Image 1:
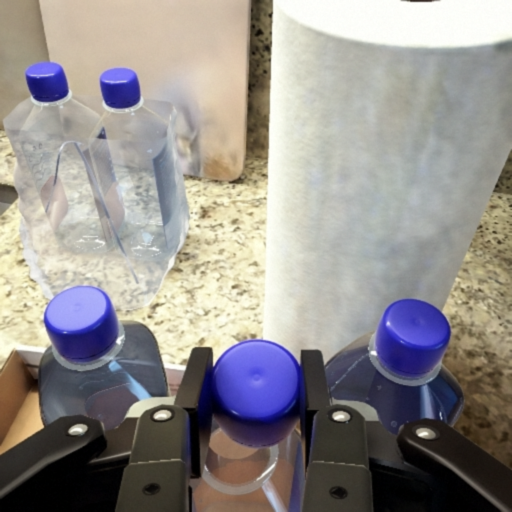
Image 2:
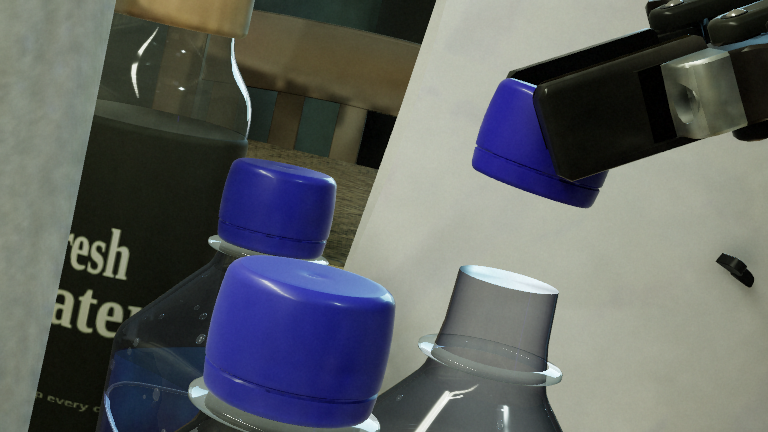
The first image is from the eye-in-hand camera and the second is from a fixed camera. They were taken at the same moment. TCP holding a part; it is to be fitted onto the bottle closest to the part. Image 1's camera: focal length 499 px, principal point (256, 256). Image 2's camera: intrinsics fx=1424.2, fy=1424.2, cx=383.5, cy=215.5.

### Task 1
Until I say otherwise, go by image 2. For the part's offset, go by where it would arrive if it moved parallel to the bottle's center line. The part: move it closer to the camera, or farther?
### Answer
Closer
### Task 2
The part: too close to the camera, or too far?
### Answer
Too far
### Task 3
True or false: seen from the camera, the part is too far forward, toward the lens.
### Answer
False
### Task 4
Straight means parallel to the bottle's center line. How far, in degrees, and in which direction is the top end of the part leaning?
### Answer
6° to the right
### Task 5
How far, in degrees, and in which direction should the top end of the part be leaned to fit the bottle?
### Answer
6° to the left
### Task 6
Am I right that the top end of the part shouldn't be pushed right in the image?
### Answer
Yes
